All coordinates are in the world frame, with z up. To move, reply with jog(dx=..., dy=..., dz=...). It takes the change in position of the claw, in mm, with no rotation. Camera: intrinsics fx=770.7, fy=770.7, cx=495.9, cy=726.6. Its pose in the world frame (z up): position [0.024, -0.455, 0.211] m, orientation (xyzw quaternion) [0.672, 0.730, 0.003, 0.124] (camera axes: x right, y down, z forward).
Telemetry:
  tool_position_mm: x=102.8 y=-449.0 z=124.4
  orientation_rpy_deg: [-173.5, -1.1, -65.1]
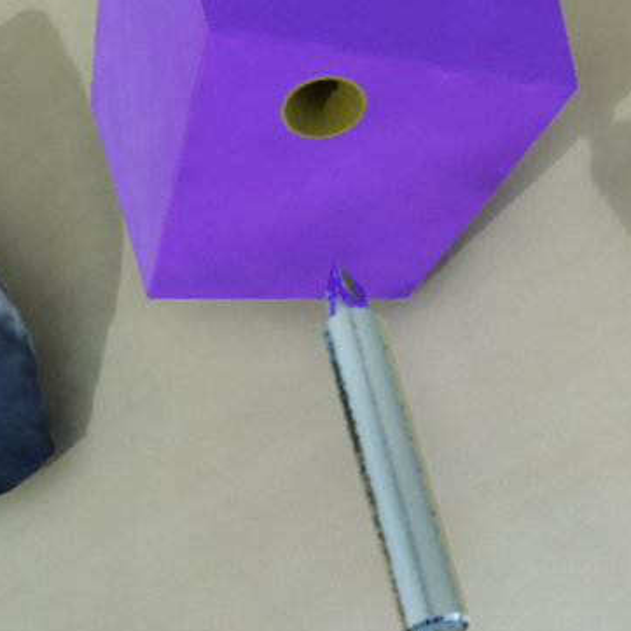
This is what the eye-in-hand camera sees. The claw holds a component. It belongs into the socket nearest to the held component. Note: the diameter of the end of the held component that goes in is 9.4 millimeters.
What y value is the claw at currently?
-449.0
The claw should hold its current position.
jog(dx=0.0, dy=0.0, dz=0.0)
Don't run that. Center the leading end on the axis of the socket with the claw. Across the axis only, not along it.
jog(dx=-1.5, dy=4.5, dz=2.4)
